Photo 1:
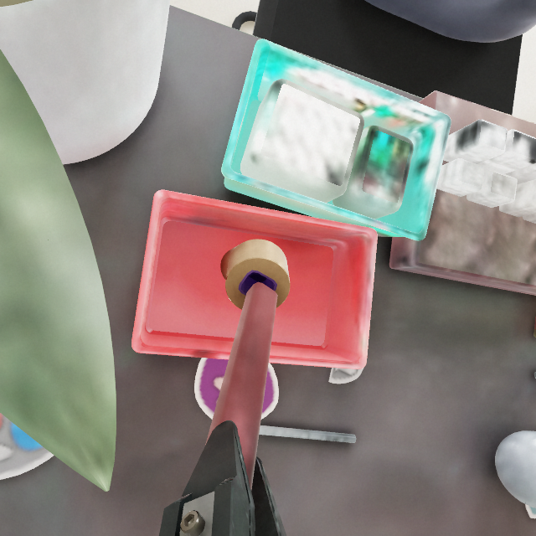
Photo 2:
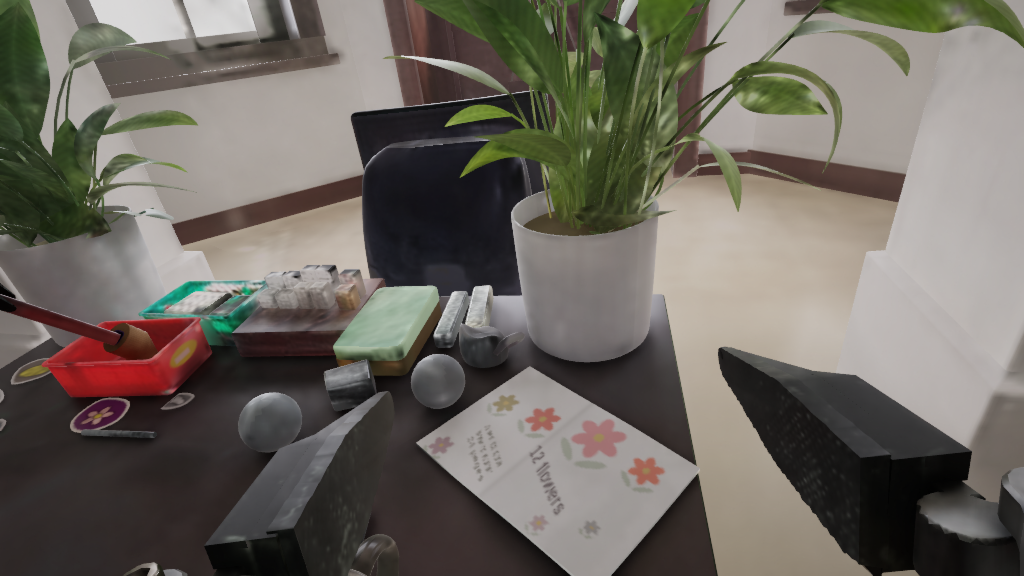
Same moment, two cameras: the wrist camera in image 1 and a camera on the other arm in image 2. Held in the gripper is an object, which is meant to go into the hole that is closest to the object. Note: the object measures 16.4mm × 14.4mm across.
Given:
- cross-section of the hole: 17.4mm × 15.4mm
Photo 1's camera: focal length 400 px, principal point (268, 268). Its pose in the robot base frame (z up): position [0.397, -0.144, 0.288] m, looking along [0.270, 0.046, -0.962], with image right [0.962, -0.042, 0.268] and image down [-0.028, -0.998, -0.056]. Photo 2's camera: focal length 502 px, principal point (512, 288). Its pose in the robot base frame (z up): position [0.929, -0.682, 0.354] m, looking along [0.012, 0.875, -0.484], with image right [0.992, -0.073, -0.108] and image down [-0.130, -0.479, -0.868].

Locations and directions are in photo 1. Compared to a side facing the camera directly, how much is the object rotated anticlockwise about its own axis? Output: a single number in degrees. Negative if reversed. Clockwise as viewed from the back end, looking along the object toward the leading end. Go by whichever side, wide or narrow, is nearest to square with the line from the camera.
-25
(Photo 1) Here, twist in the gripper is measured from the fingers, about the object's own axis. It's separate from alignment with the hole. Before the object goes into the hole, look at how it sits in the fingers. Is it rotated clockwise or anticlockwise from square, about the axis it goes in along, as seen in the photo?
It's rotated anticlockwise from square.
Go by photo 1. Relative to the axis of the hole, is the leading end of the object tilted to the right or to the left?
Right
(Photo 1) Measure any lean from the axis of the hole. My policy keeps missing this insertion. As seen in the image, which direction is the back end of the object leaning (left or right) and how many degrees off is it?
Left, 7 degrees
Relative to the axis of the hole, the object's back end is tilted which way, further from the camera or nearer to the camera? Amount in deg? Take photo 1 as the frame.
1 degree nearer
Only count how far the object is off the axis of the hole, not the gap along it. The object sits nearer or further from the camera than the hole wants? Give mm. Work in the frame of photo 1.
Further, 4.5 mm.
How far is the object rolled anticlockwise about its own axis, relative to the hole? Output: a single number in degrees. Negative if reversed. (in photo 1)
-2
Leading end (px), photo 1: (261, 295)
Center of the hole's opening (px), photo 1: (257, 286)
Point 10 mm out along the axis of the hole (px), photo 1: (257, 295)
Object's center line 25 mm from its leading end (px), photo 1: (256, 320)
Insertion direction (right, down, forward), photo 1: [-0.02, -0.46, 0.89]
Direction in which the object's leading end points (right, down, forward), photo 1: [0.09, -0.45, 0.89]
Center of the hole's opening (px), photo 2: (116, 337)
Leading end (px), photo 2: (114, 339)
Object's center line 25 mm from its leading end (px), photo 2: (92, 331)
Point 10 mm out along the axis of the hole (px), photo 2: (108, 334)
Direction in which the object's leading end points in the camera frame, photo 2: [0.39, 0.42, 0.82]
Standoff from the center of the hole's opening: 2.8 mm
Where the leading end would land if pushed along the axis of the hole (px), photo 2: (117, 339)
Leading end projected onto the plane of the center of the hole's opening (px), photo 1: (261, 293)
